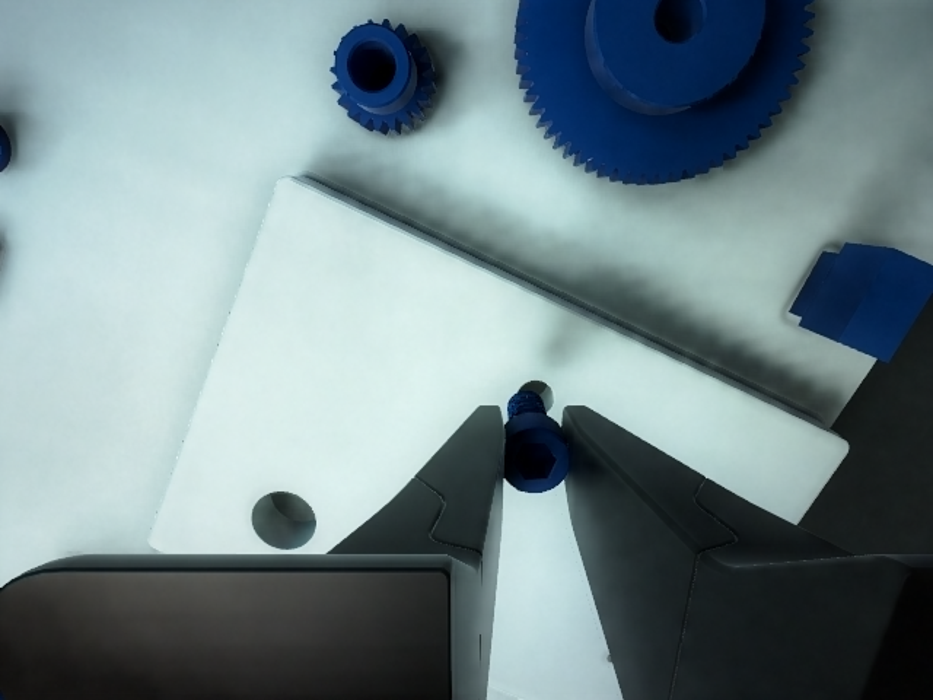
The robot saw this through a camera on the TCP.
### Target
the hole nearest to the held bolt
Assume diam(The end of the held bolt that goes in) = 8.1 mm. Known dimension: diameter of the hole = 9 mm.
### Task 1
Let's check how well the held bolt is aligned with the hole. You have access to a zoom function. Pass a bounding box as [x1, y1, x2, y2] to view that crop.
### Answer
[460, 360, 610, 510]
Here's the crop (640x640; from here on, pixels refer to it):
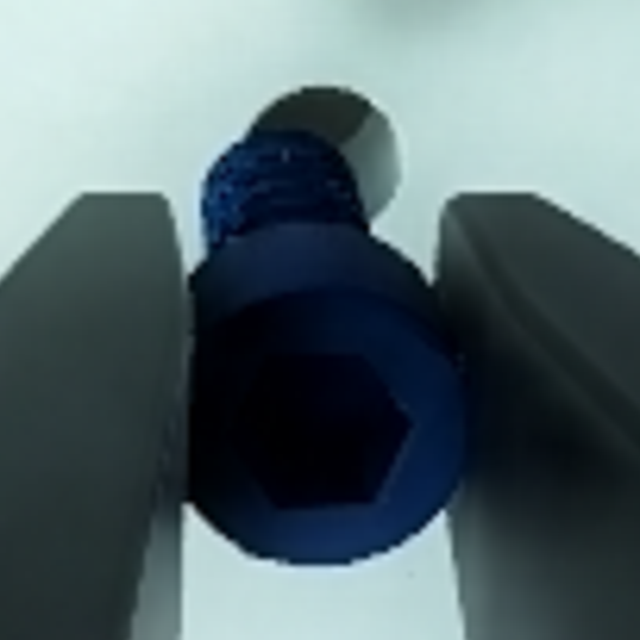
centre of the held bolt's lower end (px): (279, 197)
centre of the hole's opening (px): (322, 163)
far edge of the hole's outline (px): (338, 236)
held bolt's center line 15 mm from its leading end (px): (297, 307)
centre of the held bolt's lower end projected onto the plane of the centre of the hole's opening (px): (265, 127)
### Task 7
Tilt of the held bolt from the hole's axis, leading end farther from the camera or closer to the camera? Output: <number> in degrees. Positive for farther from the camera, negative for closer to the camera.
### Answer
1
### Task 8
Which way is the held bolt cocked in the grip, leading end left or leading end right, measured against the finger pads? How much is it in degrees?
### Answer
3 degrees right
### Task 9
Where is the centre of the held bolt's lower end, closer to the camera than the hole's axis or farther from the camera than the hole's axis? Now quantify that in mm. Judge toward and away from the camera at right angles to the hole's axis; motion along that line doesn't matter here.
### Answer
2.8 mm closer
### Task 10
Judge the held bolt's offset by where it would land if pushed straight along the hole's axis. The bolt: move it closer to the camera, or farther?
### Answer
Farther
